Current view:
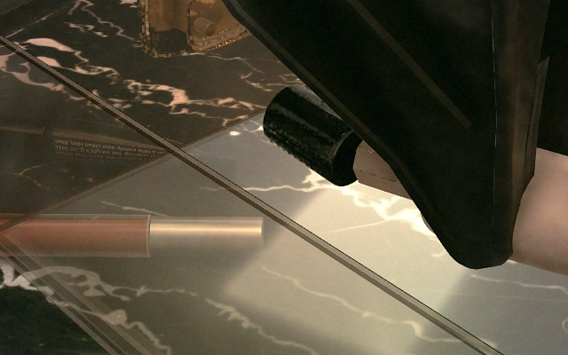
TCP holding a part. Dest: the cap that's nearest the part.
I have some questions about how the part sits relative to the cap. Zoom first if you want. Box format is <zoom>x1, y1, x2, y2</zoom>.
<zoom>290, 90, 420, 220</zoom>
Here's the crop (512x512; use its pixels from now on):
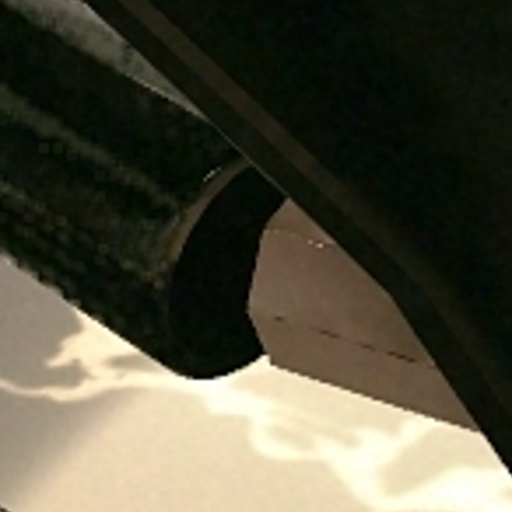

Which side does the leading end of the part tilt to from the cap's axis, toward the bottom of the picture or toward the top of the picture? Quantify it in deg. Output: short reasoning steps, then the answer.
Leading end at [316, 269]
10 mm back along its center line: [448, 308]
If it were straight, that would be at [437, 341]
The difference has a component of 34.0 px toward the top of the picture
At about 16.87 px/mm, that's 34.0 / 16.87 = 2.0 mm
Its tail end leans asin(2.0 / 10) = 12° that way, so its leading end points toward the bottom of the picture
=> 12 degrees down

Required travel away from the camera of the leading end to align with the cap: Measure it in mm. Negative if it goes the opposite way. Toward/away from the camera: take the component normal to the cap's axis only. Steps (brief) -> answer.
Leading end at [316, 269], cap at [252, 257]
Gap along the axis ≈ 5.0 mm
Pushed straight in, it lands at [257, 234]
Its miss has a component of 7.9 px nearer to the camera
Scale that way ≈ 9.15 px/mm
Offset = 7.9 / 9.15 = 0.9 mm
=> 0.9

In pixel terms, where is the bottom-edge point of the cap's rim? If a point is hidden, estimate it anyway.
[190, 359]

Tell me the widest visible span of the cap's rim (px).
236

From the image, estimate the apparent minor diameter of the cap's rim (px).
132

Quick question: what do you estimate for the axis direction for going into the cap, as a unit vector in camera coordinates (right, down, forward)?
[-0.67, -0.44, 0.60]

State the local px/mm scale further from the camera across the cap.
9.1

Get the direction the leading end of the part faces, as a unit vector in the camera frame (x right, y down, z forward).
[-0.73, -0.25, 0.64]

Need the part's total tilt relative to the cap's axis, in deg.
12
